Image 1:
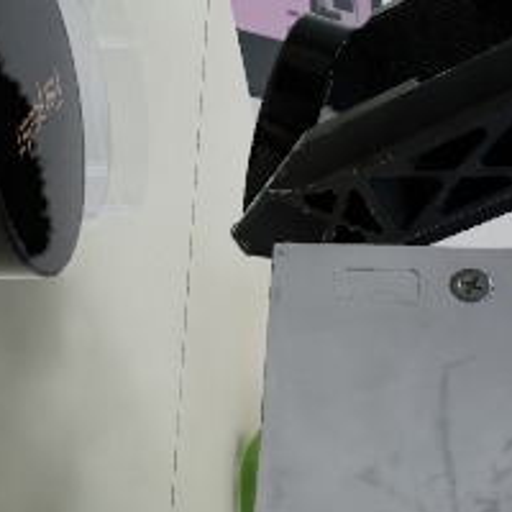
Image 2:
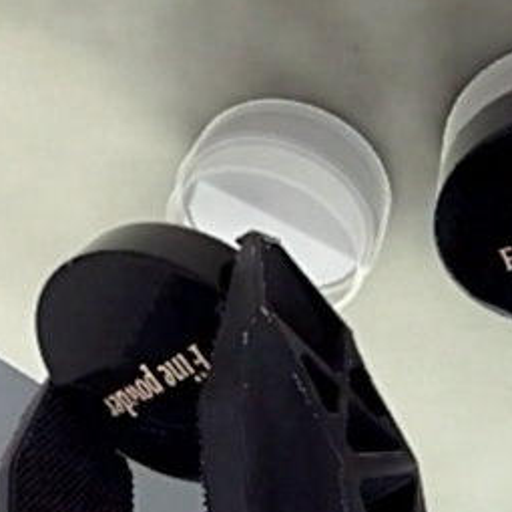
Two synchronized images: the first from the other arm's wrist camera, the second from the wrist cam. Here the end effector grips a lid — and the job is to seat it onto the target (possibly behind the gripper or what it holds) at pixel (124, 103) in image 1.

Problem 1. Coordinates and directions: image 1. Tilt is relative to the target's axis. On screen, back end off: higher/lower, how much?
Lower, 17°
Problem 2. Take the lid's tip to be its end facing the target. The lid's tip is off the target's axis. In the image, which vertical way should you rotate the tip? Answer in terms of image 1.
Down
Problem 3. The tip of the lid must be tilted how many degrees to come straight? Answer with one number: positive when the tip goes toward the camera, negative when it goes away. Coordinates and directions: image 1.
+6°
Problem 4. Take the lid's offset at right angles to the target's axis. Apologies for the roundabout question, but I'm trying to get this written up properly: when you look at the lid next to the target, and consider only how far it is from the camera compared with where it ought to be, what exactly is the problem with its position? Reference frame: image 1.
It's too far from the camera
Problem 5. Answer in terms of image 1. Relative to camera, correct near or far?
Near
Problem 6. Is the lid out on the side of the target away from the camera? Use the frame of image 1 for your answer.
Yes
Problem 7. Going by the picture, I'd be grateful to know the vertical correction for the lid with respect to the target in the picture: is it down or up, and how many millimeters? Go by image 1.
Up, 7.1 mm
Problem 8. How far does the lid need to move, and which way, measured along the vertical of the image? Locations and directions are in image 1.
7.1 mm toward the top
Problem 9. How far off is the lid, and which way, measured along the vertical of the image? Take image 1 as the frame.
7.1 mm toward the bottom
